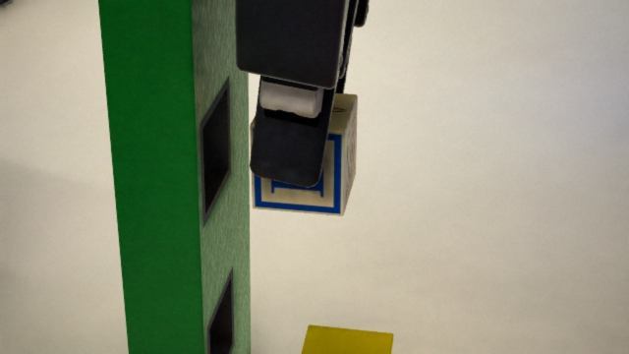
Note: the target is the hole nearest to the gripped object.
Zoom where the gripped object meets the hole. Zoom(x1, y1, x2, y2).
zoom(160, 40, 420, 300)
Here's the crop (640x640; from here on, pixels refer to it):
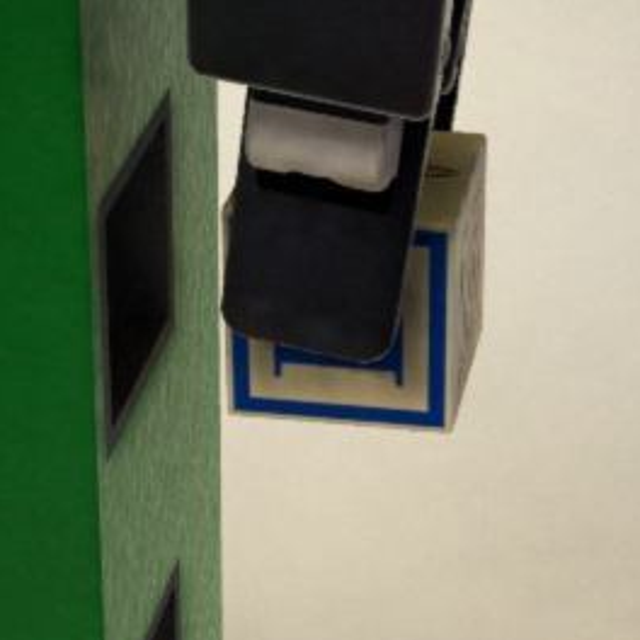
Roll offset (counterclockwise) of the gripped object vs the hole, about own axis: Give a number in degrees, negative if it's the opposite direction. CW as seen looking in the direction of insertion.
-2
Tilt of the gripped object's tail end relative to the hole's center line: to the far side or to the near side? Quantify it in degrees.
1° to the near side
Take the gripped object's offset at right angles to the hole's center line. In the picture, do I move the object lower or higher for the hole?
Move it lower in the picture.
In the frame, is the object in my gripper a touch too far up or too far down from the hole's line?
up
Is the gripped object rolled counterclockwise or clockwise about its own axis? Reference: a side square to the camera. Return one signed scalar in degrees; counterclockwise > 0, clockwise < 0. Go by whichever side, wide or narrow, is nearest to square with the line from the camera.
26
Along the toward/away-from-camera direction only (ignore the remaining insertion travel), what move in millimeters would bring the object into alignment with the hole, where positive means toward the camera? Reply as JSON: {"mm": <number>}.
{"mm": 5}
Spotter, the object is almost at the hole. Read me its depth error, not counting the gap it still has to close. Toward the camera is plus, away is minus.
-5 mm
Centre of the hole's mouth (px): (138, 271)
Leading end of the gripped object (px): (248, 264)
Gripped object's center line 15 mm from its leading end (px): (360, 272)
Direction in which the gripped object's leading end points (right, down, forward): [-0.99, -0.08, 0.15]
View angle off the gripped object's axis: 78°
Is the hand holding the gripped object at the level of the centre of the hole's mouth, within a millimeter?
No
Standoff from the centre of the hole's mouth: 13 mm
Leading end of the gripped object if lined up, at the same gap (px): (239, 281)
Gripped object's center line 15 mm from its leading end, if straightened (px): (360, 275)
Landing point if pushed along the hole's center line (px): (149, 254)
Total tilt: 2°
